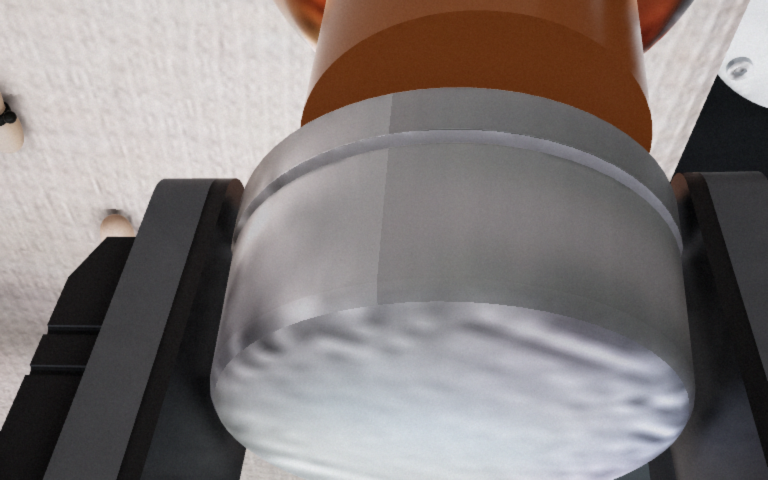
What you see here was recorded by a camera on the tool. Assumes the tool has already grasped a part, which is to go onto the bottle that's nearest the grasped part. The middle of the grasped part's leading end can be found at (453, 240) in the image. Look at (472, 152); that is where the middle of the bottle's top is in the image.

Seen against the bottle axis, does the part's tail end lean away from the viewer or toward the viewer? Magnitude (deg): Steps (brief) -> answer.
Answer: Leading end at (453, 240)
10 mm back along its center line: (453, 332)
If it were straight, that would be at (452, 330)
The difference has a component of 2.2 px away from the viewer
At about 6.0 px/mm, that's 2.2 / 6.0 = 0.4 mm
Its tail end leans asin(0.4 / 10) = 2° that way, so its leading end points toward the viewer
=> 2 degrees away
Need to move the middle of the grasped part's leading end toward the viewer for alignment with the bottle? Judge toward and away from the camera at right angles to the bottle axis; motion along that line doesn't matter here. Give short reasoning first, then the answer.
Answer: Leading end at (453, 240), bottle at (472, 152)
Gap along the axis ≈ 8.5 mm
Pushed straight on, it lands at (455, 173)
Its miss has a component of 21.3 px away from the viewer
Scale that way ≈ 6.84 px/mm
Offset = 21.3 / 6.84 = 3.1 mm
=> yes
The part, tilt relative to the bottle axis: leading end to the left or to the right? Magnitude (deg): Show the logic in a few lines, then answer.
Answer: Leading end at (453, 240)
10 mm back along its center line: (453, 332)
If it were straight, that would be at (452, 330)
The difference has a component of 1.4 px to the right
At about 11.35 px/mm, that's 1.4 / 11.35 = 0.1 mm
Its tail end leans asin(0.1 / 10) = 1° that way, so its leading end points to the left
=> 1 degree left
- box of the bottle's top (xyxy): [299, 9, 652, 255]
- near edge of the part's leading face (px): (453, 84)
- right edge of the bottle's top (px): (651, 153)
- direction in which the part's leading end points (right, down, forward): [0.05, -0.81, 0.58]
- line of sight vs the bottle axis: 47 degrees
